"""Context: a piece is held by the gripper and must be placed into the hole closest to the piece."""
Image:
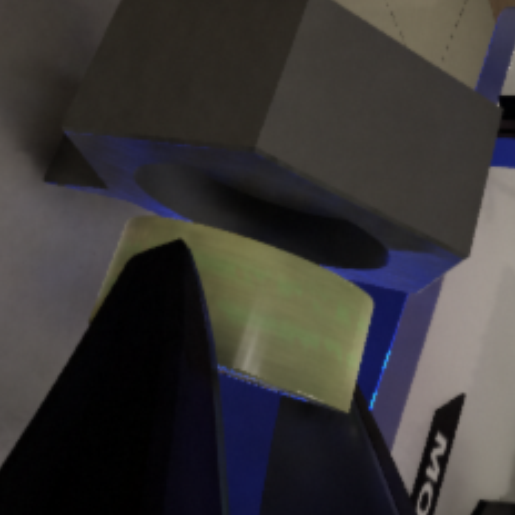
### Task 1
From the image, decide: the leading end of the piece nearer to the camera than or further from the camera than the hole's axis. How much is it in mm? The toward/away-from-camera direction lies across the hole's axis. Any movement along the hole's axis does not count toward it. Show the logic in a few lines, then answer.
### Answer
Leading end at (249, 265), hole at (259, 221)
Gap along the axis ≈ 9.3 mm
Pushed straight in, it lands at (266, 215)
Its miss has a component of 7.8 px nearer to the camera
Scale that way ≈ 1.22 px/mm
Offset = 7.8 / 1.22 = 6.4 mm
=> 6.4 mm nearer
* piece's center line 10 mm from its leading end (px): (230, 322)
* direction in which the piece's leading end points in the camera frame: [0.30, -0.88, 0.36]
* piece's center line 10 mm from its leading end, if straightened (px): (229, 322)
